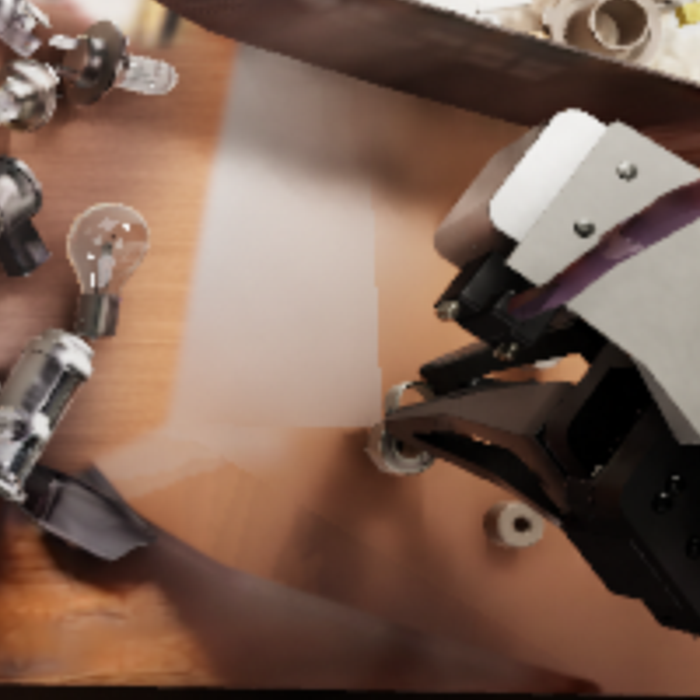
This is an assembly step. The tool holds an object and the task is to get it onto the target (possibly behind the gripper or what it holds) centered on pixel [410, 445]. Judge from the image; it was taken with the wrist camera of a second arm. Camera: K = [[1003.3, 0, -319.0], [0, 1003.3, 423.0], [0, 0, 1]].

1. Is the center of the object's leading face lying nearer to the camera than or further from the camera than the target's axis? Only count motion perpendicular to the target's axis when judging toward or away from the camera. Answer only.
nearer

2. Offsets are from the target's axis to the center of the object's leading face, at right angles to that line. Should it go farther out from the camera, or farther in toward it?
Farther out from the camera, 2.2 mm.

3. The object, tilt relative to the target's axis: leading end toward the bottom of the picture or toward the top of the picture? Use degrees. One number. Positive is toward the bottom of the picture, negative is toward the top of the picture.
4

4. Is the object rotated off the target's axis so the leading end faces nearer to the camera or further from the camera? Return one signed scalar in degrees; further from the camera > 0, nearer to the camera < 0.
-1
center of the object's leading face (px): (406, 406)
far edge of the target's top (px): (440, 443)
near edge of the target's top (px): (380, 447)
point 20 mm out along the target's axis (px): (450, 444)
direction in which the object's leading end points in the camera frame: [0.00, 0.12, 0.99]
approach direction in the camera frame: [0.02, 0.05, 1.00]
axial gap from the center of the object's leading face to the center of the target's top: 3.0 mm
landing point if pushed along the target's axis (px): (400, 407)
